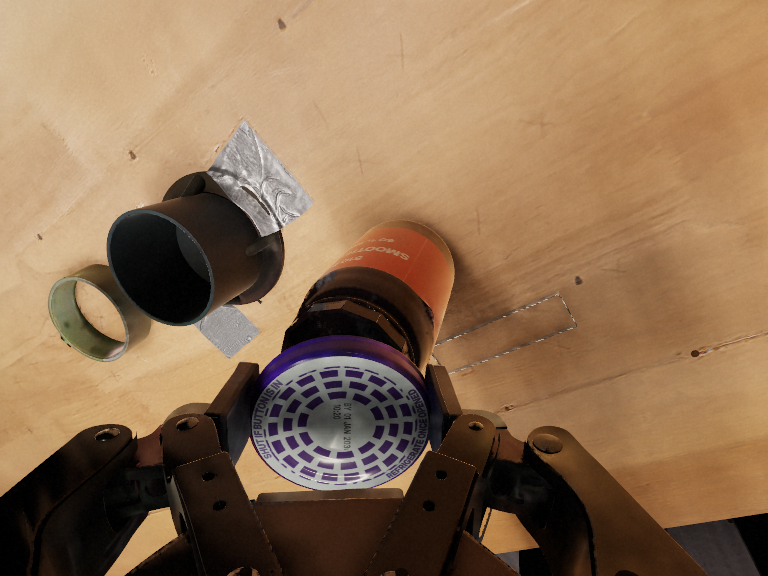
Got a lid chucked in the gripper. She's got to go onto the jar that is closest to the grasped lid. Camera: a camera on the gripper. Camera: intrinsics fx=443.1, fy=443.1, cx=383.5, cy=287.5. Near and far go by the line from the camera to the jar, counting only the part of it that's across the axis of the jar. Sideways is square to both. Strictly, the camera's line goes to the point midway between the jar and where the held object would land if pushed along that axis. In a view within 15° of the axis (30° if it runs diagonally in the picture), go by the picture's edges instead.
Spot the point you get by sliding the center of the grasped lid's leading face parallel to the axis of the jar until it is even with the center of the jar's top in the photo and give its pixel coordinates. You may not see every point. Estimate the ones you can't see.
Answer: x=365, y=367

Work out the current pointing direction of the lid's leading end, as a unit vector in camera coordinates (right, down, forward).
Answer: [-0.06, -0.43, 0.90]

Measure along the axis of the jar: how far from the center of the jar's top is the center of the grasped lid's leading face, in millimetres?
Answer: 30 mm

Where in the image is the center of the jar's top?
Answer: x=342, y=369

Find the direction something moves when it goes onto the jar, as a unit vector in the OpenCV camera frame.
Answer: [0.25, -0.40, 0.88]

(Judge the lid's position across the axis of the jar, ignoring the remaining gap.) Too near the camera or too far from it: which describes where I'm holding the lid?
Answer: Too near the camera.

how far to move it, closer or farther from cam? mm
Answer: farther, 7 mm

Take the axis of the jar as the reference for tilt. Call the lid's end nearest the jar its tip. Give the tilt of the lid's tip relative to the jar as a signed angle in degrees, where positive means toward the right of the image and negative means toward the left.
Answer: -16.7°

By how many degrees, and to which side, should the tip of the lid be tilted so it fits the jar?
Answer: 16.7° to the right

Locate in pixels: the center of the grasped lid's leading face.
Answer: x=342, y=411

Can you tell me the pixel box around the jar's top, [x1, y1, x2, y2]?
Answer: [280, 308, 409, 423]
